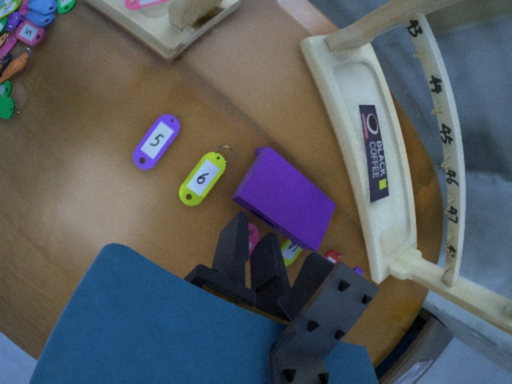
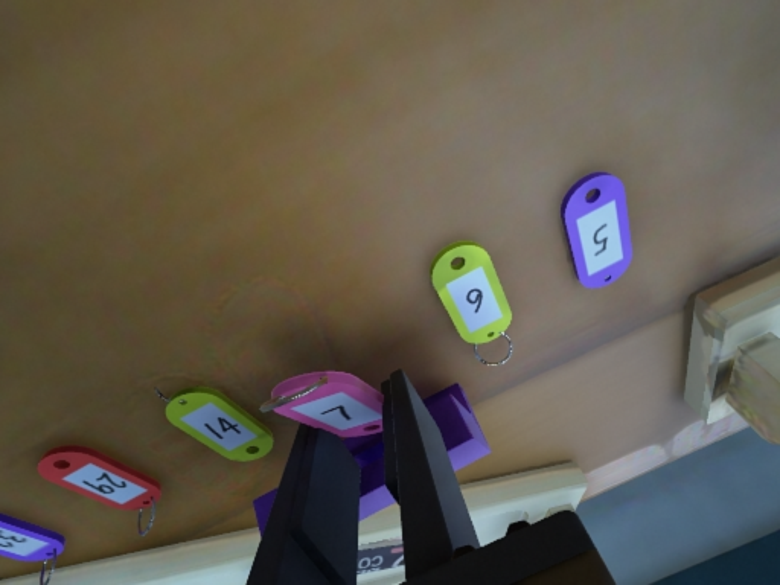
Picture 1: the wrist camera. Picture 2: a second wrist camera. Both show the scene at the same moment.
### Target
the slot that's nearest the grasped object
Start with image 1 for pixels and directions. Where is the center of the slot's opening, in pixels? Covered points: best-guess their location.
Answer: [263, 218]

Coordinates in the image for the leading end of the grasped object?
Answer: [253, 224]

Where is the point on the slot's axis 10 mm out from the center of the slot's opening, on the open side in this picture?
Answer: [256, 230]

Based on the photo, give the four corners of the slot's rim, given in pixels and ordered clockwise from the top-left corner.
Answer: [249, 210], [252, 210], [276, 227], [273, 227]

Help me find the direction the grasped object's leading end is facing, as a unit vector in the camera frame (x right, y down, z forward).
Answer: [0.48, -0.82, 0.31]

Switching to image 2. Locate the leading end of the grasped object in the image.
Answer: [379, 427]

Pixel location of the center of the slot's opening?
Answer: [384, 447]

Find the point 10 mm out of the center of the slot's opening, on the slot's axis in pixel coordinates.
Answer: [373, 444]

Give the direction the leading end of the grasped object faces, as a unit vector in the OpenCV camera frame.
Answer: [0.36, 0.44, 0.82]

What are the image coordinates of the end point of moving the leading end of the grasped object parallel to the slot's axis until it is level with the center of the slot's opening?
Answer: [386, 430]

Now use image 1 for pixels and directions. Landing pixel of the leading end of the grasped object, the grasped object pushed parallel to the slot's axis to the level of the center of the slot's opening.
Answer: [257, 217]

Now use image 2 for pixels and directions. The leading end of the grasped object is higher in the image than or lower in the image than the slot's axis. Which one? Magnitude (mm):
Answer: 5.1 mm higher

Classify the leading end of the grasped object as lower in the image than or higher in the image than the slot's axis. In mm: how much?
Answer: 5.1 mm higher

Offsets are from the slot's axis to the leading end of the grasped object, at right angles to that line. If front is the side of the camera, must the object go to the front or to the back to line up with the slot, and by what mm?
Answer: To the front, 1.5 mm.

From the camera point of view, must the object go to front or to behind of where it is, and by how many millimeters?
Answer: To front, 1.5 mm

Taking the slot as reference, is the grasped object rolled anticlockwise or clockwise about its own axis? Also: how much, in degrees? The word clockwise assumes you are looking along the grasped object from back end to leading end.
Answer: 12° clockwise

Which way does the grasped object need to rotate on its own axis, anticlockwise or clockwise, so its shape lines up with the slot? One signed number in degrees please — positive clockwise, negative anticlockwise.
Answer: -12

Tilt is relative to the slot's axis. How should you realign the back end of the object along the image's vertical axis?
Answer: Tilt it down

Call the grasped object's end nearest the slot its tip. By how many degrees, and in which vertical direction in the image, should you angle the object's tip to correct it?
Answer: 2° up

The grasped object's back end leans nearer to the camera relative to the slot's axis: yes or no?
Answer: No

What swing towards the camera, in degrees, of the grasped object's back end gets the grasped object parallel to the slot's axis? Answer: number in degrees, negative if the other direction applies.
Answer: 3

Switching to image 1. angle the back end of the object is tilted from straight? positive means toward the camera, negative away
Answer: -4°

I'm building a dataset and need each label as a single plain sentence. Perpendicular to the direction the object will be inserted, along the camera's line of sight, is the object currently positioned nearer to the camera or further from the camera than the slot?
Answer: It is positioned further from the camera.

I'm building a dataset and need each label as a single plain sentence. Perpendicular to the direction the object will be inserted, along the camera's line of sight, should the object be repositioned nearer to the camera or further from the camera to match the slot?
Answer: It should be repositioned nearer to the camera.
